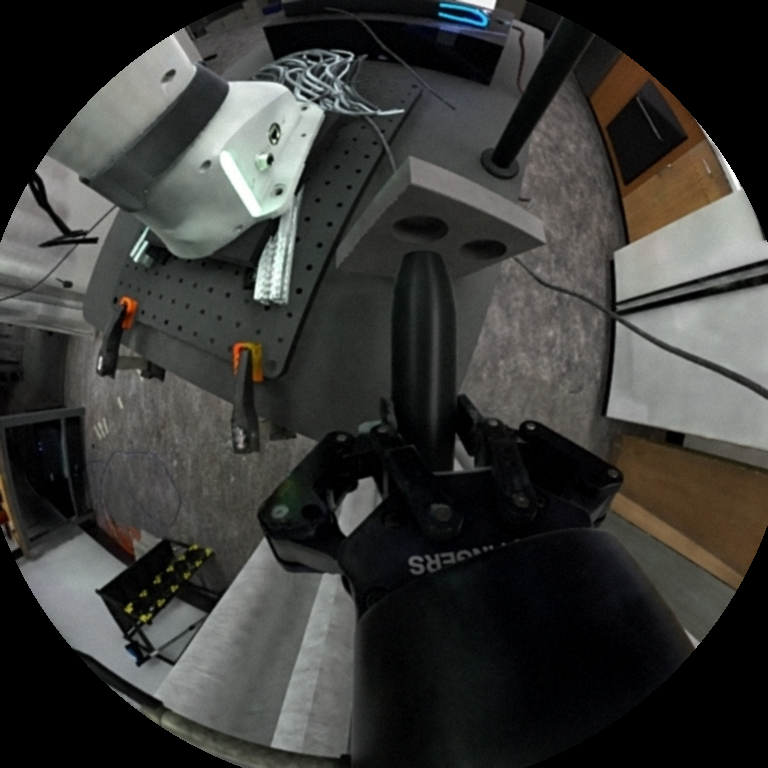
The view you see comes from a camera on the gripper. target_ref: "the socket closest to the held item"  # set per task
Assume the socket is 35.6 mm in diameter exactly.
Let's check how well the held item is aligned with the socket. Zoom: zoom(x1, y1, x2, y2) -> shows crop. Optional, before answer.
zoom(210, 180, 550, 520)
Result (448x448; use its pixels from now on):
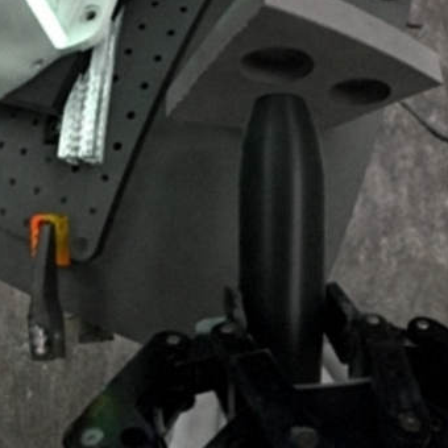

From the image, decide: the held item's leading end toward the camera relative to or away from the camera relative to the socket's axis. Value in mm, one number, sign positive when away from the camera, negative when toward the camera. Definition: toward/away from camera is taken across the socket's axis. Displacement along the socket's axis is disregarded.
2

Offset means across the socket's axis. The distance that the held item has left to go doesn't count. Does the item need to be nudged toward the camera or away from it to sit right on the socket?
Toward it

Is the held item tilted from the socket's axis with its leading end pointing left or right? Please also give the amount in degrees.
0.6° right

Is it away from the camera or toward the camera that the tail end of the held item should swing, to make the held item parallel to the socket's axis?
Toward

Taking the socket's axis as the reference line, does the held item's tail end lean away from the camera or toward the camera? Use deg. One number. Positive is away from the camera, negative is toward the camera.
4.2
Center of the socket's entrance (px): [276, 66]
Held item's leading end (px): [279, 100]
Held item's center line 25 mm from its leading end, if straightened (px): [281, 151]
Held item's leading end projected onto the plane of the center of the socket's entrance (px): [277, 68]
